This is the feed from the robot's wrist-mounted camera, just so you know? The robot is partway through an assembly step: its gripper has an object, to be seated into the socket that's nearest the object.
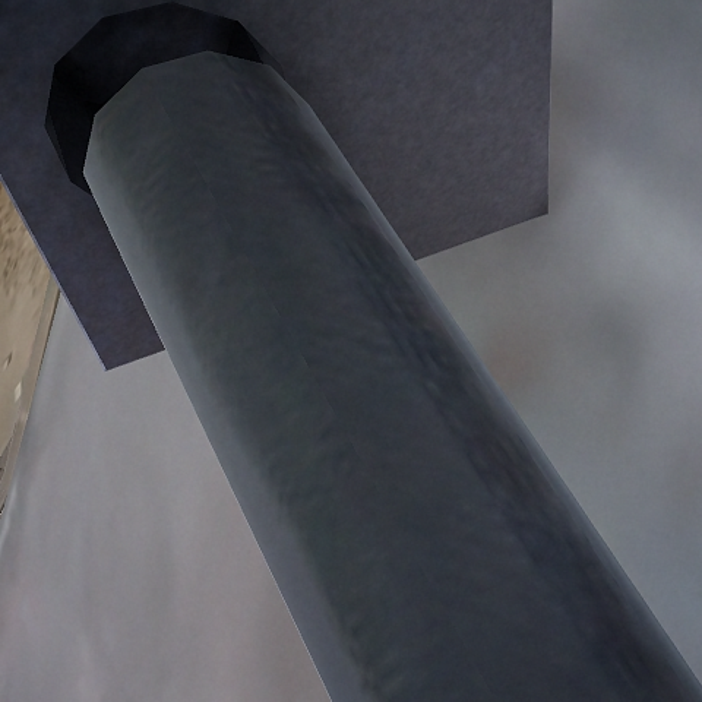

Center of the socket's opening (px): [176, 124]
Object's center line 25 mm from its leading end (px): [270, 272]
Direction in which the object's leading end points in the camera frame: [-0.48, -0.70, 0.53]
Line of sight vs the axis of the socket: 36.7 degrees
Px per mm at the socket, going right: 6.6
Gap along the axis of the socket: 10.6 mm
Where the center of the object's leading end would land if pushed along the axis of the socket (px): [188, 119]
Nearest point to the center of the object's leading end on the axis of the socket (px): [193, 165]
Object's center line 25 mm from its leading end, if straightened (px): [255, 273]

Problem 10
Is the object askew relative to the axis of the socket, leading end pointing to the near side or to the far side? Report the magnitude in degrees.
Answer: Near side, 2.4 degrees

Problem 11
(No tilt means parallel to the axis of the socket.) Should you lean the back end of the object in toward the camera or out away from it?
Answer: toward

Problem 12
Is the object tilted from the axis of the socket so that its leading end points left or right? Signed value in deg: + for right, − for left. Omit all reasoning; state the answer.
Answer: -4.4

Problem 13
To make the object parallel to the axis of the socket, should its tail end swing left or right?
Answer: Left
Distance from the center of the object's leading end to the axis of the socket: 2.0 mm
